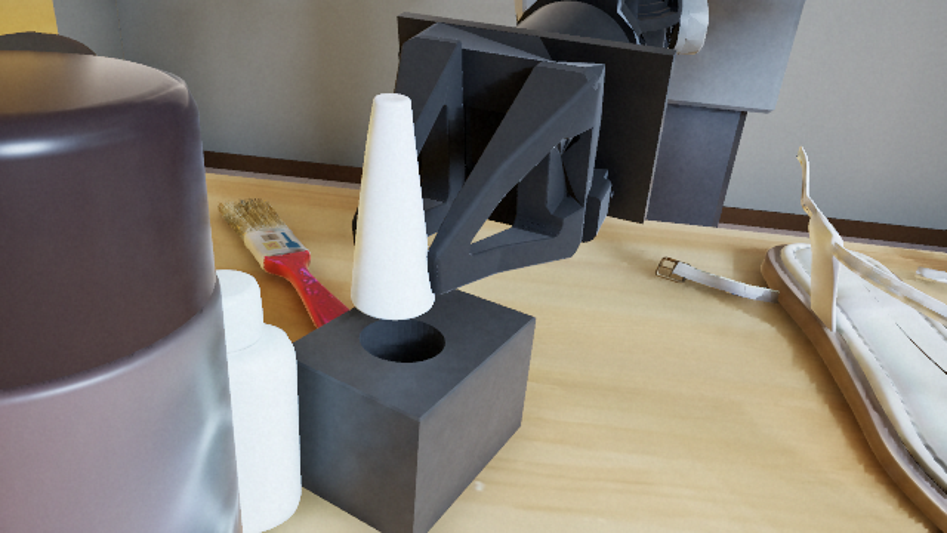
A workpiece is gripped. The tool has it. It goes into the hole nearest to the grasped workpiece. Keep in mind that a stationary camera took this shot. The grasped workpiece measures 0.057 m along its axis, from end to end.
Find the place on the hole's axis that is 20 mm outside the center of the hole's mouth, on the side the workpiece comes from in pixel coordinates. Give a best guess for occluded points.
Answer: [405, 275]
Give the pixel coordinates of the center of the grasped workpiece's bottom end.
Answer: [392, 299]
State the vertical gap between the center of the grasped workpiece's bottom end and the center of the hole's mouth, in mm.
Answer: 9.8
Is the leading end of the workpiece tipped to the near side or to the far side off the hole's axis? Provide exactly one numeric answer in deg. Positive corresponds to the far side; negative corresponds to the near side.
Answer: 4
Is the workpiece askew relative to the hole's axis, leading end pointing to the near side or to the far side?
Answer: far side
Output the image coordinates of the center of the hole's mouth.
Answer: [402, 339]
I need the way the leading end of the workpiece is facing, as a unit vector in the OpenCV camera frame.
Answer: [-0.06, 0.87, 0.49]
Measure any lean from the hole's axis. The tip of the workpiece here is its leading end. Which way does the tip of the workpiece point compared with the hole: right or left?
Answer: Right
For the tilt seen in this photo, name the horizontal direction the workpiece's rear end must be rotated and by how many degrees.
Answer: Right, 2°
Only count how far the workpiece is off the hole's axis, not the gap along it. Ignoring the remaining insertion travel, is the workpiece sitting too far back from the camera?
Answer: Yes.
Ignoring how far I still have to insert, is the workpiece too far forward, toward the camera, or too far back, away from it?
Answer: It's too far back.
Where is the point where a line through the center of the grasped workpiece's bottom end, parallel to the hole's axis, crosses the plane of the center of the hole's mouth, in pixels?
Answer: [391, 329]
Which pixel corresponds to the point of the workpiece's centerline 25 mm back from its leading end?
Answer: [392, 217]
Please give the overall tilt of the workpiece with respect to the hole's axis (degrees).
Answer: 4
